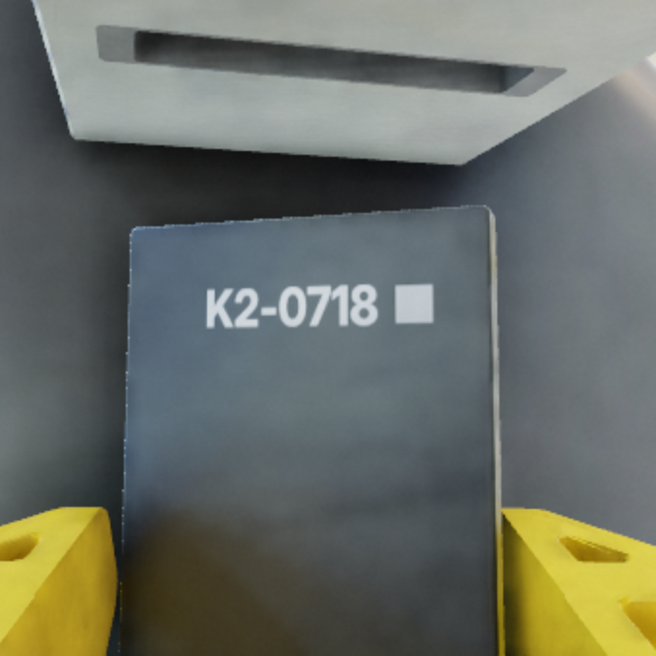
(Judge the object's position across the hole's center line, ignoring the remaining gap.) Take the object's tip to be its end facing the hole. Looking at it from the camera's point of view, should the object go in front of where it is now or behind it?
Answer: front
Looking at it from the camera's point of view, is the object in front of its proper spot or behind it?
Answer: behind
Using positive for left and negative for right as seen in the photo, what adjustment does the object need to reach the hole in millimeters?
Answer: -3.7 mm
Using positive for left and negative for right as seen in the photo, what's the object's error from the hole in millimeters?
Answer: +3.7 mm
